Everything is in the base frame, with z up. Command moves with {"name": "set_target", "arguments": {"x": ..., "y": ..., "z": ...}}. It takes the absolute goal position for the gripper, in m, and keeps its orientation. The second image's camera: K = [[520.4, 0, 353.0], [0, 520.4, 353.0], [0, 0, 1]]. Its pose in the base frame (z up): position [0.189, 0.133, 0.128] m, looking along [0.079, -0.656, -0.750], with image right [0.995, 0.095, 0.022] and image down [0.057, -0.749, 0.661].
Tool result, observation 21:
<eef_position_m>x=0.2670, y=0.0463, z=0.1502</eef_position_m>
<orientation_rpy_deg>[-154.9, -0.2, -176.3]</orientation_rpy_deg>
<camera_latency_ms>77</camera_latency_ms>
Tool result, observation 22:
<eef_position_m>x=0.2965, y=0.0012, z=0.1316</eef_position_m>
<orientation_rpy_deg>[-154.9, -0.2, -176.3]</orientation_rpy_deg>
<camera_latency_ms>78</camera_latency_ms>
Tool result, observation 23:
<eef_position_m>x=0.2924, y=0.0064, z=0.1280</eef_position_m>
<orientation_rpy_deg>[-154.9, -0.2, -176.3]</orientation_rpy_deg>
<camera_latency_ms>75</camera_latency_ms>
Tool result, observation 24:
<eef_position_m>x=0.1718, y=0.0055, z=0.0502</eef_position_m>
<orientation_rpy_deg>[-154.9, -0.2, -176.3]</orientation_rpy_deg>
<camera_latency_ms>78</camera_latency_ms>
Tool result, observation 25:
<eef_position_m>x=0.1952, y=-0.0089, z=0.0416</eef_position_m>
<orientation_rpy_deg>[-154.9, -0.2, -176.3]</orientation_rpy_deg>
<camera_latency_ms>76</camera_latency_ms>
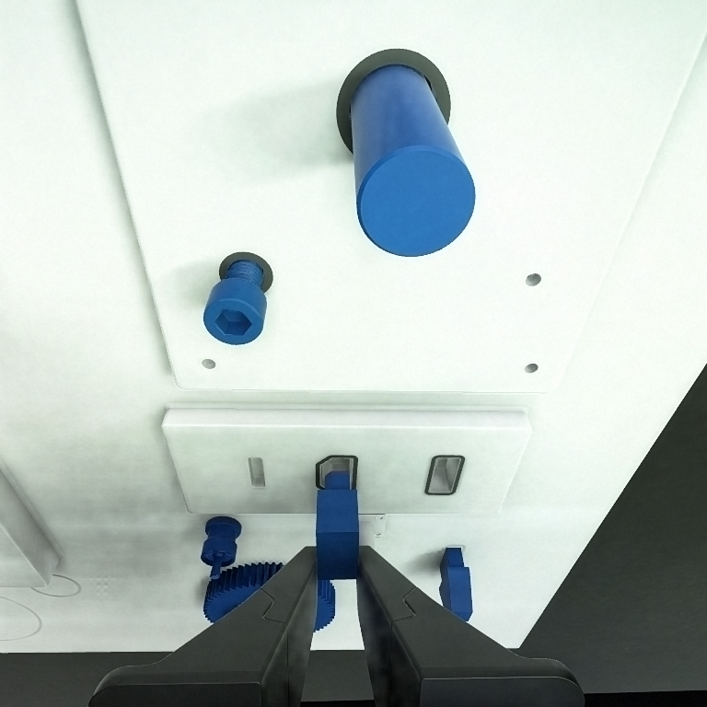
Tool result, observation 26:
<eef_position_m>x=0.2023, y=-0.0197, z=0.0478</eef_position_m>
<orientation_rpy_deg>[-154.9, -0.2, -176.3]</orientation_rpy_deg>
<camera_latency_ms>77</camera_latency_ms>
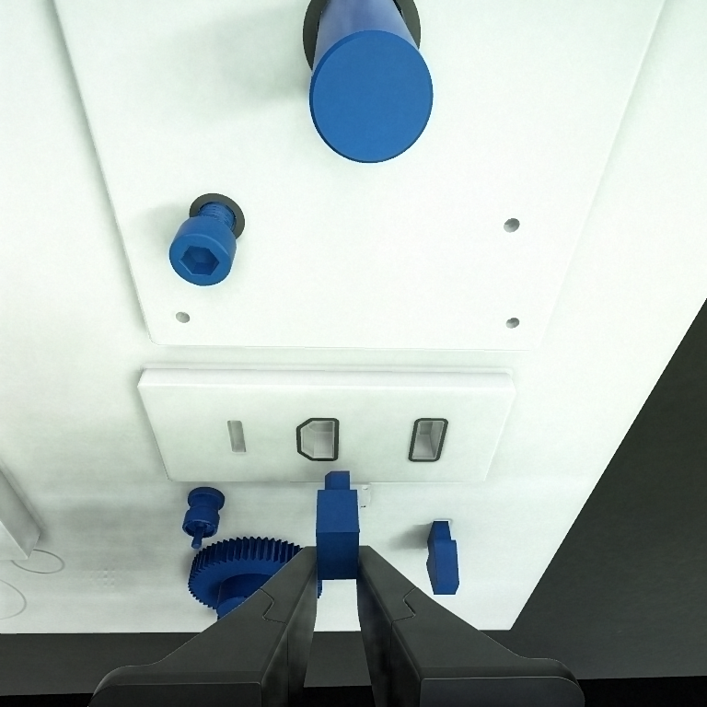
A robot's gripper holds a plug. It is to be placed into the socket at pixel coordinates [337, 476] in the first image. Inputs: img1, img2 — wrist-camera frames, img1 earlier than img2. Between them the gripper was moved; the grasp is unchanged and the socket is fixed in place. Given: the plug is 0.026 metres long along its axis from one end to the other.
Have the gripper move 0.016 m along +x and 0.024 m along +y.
{"name": "set_target", "arguments": {"x": 0.2183, "y": 0.0043, "z": 0.0478}}

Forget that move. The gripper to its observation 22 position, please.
{"name": "set_target", "arguments": {"x": 0.2965, "y": 0.0012, "z": 0.1316}}

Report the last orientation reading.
[-154.9, -0.2, -176.3]
